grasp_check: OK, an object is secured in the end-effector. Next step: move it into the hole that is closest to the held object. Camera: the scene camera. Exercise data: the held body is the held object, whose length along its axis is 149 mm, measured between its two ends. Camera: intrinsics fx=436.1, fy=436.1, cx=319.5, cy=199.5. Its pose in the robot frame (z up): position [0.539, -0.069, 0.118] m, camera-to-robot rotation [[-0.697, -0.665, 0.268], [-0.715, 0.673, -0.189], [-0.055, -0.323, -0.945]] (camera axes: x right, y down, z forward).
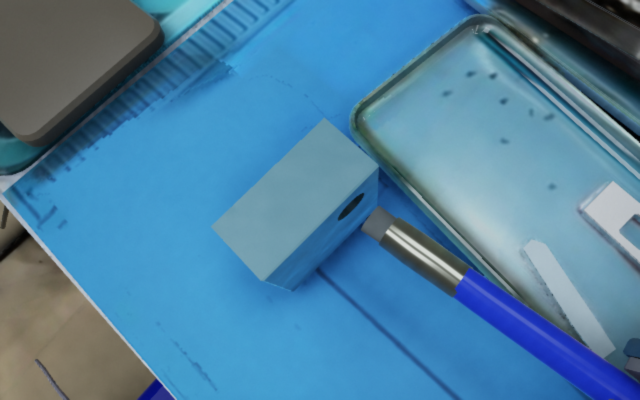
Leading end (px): x=370, y=217
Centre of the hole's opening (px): x=351, y=206
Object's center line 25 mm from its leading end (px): x=452, y=275
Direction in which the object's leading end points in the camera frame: [-0.78, -0.56, 0.28]
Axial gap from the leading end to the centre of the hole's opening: 7.2 mm
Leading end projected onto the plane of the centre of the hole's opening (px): x=350, y=199
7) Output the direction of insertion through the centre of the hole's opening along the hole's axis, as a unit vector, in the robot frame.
[1.00, 0.00, 0.00]
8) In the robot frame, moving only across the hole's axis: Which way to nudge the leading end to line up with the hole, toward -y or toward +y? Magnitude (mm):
0.2 mm -y
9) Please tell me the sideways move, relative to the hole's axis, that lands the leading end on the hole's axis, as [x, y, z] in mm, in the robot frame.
[0.0, -0.2, -6.7]
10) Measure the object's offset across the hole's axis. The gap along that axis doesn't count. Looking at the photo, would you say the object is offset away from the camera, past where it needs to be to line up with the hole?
No
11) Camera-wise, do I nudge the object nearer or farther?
farther
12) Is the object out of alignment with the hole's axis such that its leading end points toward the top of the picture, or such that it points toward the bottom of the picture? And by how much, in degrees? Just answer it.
8° down
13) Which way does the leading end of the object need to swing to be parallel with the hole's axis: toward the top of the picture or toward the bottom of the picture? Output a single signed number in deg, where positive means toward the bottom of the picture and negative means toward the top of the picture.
-8
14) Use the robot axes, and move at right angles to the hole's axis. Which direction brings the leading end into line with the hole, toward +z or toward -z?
-z
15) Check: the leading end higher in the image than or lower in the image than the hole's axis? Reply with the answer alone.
Higher
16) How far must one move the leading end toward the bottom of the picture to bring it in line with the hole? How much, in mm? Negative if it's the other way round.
1.4
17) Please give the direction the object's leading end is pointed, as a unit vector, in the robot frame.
[0.99, 0.13, -0.04]
